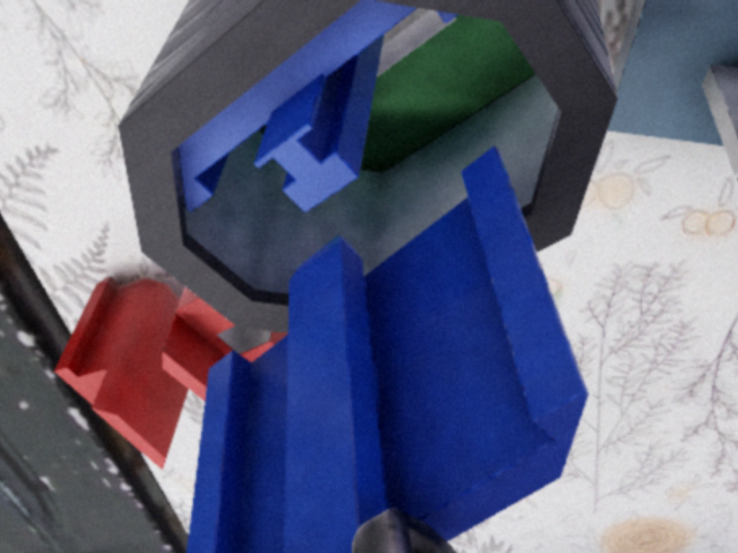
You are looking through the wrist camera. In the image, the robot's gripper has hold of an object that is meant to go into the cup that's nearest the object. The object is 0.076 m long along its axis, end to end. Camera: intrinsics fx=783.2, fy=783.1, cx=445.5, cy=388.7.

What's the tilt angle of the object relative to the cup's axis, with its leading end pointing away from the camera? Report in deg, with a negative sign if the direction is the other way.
6.5

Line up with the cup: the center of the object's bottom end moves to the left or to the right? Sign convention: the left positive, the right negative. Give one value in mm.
1.9

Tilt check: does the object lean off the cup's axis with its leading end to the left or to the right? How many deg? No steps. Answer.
8.0° left

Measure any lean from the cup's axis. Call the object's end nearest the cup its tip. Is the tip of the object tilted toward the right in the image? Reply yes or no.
no

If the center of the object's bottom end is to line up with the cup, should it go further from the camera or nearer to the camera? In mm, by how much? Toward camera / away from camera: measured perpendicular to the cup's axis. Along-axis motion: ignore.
11.4 mm nearer

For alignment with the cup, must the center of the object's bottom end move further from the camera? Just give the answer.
No
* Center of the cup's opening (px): (355, 183)
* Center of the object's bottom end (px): (350, 276)
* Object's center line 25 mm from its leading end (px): (356, 365)
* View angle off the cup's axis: 35.4°
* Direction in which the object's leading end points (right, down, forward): [-0.13, -0.70, 0.70]
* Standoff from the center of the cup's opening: 13.2 mm
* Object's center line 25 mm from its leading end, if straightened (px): (333, 374)
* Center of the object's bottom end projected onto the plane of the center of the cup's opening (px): (357, 233)
